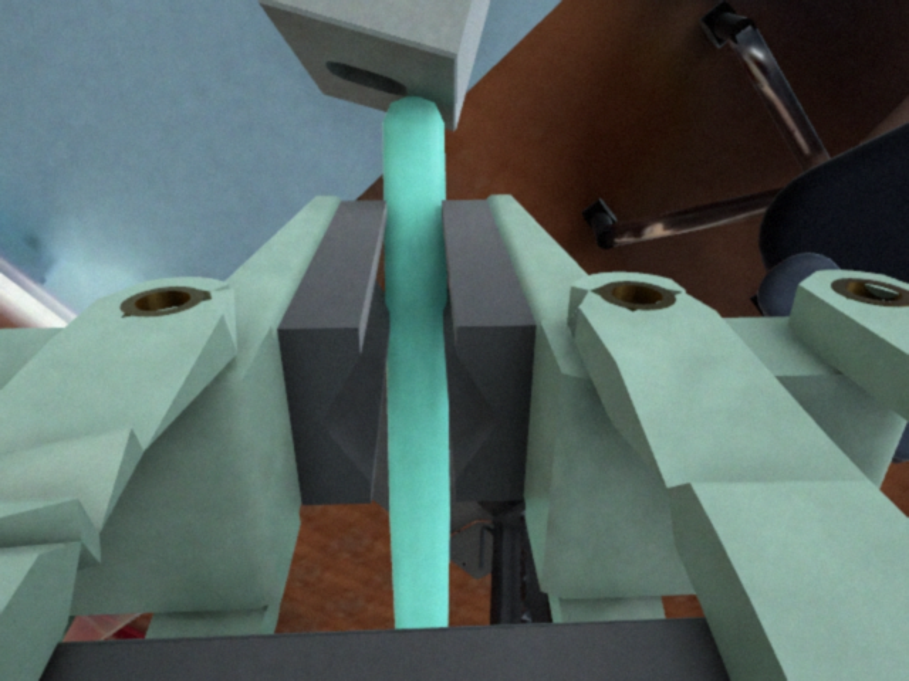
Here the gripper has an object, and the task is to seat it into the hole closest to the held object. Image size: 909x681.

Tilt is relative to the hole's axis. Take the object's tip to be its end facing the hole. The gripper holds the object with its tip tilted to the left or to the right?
The tip is tilted to the left.

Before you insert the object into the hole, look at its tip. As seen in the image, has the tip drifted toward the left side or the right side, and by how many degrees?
The left side, 16 degrees
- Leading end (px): (413, 98)
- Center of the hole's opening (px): (367, 79)
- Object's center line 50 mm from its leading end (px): (417, 389)
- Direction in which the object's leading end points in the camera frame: [0.00, -0.99, -0.14]
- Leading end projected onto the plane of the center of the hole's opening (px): (414, 93)
